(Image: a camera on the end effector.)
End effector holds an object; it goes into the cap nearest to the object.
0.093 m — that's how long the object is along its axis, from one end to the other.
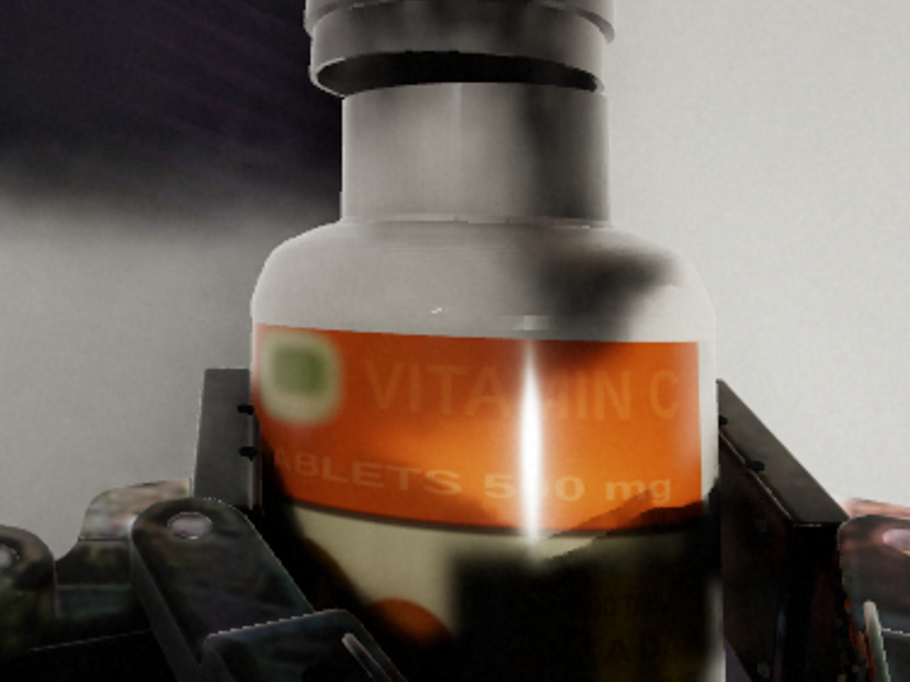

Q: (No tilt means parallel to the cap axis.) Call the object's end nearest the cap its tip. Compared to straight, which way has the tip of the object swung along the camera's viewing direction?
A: Toward the camera
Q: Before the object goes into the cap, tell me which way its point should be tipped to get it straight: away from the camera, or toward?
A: Away
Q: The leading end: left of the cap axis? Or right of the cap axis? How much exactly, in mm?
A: right, 2.6 mm
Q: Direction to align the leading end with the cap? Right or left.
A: left
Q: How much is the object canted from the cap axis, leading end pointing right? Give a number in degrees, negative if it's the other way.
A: -3
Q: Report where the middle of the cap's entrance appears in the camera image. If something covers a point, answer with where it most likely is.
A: [453, 84]
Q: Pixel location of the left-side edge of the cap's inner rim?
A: [315, 79]
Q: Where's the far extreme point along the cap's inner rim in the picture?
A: [452, 111]
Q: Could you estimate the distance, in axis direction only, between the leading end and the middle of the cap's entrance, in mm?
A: 2.9 mm
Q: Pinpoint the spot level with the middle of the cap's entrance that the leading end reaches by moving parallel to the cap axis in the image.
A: [474, 80]
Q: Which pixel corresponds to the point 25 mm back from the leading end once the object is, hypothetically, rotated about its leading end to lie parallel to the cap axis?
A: [464, 302]
